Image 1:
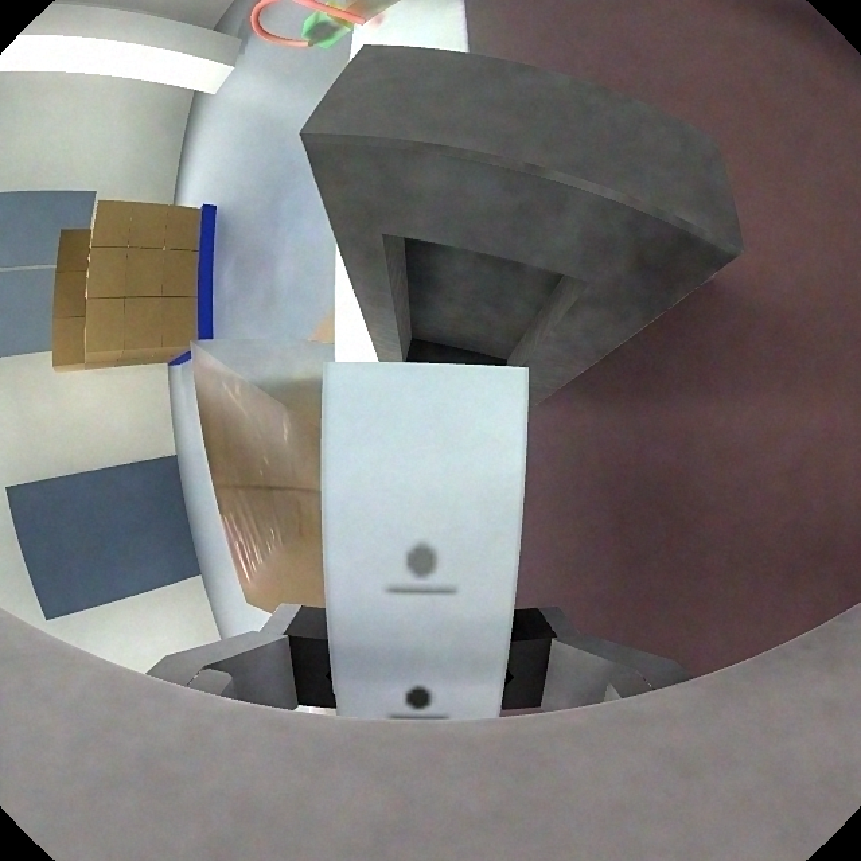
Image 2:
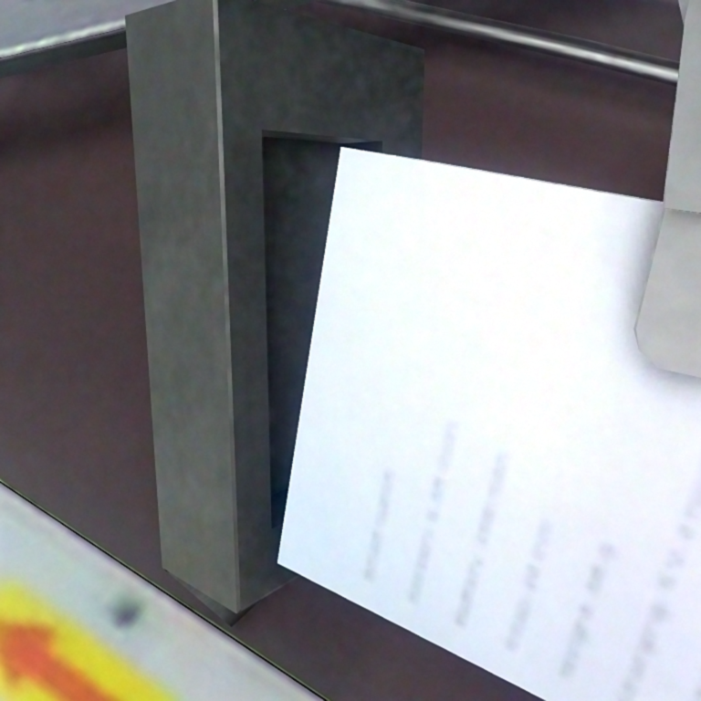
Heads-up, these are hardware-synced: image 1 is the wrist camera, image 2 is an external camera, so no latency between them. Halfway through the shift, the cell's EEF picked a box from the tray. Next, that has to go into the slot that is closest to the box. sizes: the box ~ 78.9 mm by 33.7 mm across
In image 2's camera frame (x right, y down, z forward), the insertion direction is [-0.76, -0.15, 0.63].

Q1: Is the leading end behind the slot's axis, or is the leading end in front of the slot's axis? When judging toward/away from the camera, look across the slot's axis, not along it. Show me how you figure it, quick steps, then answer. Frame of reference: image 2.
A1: Image 2: leading end at (351, 357), slot at (328, 329)
Image 1: leading end at (423, 382), slot at (464, 338)
Let g be the gap along the axis, d the offset away from image 2's camera, and s the offset downward in image 2
s ≈ 4.7 mm
In image 2 it looks 5.5 mm out along the axis: 0.75 g + 0.66 d - 0.01 s = 5.5
In image 1 it looks -7.9 mm across the axis (right is positive): 0.95 d - 0.31 s = -7.9
Solving: g = 13.4 mm, d = -6.8 mm
Final answer: in front
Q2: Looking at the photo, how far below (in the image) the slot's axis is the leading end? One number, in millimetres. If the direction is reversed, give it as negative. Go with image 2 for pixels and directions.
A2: 4.7
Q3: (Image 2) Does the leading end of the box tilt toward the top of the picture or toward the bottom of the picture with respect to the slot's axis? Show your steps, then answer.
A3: Leading end at (351, 357)
50 mm back along its center line: (608, 441)
If it were straight, that would be at (601, 409)
The difference has a component of 33.0 px toward the bottom of the picture
At about 6.24 px/mm, that's 33.0 / 6.24 = 5.3 mm
Its rear end leans asin(5.3 / 50) = 6° that way, so its leading end points toward the top of the picture
Final answer: up
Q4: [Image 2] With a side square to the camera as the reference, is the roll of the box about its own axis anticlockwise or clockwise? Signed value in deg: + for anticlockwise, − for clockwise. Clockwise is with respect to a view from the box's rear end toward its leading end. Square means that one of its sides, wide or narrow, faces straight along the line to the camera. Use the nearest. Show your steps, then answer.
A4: Across its leading end, its midline runs from (322, 527) to (386, 154)
Square to the camera, that would run from (289, 544) to (413, 170)
So it's rolled about 19° anticlockwise
Final answer: 19
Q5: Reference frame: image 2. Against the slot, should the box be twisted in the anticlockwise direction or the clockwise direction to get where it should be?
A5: anticlockwise
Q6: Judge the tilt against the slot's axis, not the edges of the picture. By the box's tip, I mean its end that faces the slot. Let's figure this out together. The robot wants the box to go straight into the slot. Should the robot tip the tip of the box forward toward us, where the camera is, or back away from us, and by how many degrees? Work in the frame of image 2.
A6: Back away from us, 14 degrees.
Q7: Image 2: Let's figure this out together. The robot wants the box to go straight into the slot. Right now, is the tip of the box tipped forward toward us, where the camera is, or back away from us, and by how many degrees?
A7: Forward toward us, 14 degrees.
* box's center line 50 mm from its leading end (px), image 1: (418, 566)
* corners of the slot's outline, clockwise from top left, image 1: (381, 233), (590, 282), (501, 390), (403, 367)
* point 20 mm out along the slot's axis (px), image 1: (447, 411)
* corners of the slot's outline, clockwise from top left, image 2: (261, 129), (382, 141), (377, 476), (271, 529)
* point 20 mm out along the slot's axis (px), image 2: (401, 343)
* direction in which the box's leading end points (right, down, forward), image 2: [-0.86, -0.28, 0.43]
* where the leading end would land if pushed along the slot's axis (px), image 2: (303, 346)
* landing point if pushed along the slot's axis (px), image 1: (434, 335)
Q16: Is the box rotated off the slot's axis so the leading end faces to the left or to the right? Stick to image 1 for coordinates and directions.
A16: left
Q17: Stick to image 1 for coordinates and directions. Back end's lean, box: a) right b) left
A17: a
